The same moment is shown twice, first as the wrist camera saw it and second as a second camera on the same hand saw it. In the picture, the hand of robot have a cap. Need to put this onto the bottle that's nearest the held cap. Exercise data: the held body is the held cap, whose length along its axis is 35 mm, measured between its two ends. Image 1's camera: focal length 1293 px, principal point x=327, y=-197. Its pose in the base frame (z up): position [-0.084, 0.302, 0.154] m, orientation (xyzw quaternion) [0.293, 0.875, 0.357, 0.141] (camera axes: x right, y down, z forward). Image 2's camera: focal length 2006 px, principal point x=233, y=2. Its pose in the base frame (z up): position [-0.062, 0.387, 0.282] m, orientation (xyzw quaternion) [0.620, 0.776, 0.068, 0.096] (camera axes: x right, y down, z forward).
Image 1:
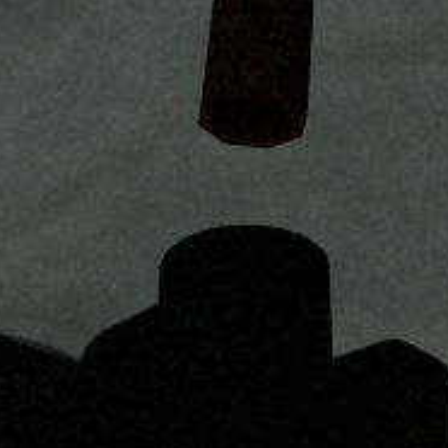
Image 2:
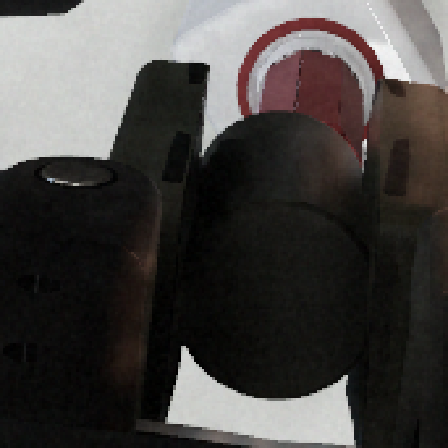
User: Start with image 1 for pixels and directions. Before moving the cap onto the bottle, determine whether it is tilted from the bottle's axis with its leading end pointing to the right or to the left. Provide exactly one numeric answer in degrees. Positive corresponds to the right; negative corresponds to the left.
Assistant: -4
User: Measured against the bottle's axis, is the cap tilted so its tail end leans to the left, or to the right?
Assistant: Right
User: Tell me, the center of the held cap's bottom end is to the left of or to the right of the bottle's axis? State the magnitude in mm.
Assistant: Right, 0.5 mm
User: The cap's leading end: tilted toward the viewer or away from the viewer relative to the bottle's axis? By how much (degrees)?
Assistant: Away, 2°
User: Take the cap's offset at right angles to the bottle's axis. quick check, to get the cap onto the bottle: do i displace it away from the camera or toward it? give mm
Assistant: away from the camera, 4.0 mm
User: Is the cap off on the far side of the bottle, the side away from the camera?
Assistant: No
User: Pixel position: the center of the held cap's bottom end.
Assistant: x=244, y=266
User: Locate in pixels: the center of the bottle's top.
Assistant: x=253, y=119
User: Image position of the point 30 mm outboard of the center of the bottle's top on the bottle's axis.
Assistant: x=228, y=396
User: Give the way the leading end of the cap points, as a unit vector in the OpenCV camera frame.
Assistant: [-0.04, -0.69, 0.73]
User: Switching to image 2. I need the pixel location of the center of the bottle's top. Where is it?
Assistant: x=304, y=171
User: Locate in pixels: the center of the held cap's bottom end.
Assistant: x=279, y=194
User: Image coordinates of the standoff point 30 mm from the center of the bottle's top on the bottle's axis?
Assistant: x=294, y=270
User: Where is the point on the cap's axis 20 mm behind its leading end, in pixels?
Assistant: x=277, y=251
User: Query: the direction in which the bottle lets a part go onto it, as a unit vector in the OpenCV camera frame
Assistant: [0.06, -0.22, 0.97]
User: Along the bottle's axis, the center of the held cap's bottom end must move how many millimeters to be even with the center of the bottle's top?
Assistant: 18.9 mm
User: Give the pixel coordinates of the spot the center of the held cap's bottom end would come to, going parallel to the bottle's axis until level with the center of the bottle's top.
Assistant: x=286, y=138
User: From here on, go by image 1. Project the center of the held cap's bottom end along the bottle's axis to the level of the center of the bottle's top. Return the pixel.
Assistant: x=259, y=100
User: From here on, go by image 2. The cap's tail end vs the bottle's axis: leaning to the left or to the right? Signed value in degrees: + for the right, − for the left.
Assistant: 2
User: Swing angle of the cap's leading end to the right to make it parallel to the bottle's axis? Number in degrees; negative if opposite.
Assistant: 2
